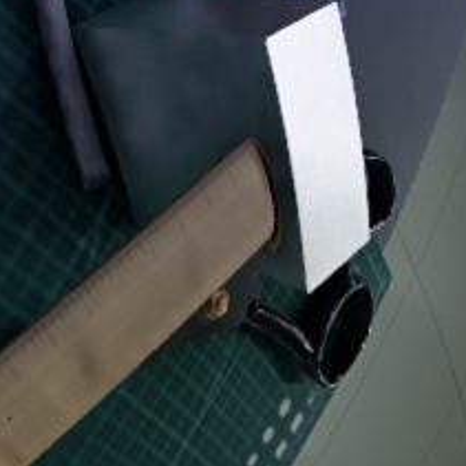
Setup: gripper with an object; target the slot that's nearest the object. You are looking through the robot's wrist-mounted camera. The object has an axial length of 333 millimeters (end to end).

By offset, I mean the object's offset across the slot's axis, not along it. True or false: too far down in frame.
False

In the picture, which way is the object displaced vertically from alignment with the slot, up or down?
Up

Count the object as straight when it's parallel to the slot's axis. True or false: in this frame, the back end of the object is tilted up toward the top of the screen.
False

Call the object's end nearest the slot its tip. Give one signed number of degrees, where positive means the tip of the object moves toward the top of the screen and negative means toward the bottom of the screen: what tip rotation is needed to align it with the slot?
-5

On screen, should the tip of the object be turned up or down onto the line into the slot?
down

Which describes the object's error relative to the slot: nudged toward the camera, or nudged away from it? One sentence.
It's nudged toward the camera.

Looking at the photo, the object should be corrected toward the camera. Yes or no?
No

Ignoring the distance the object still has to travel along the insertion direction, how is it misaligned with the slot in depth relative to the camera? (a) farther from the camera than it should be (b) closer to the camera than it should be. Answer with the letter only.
b
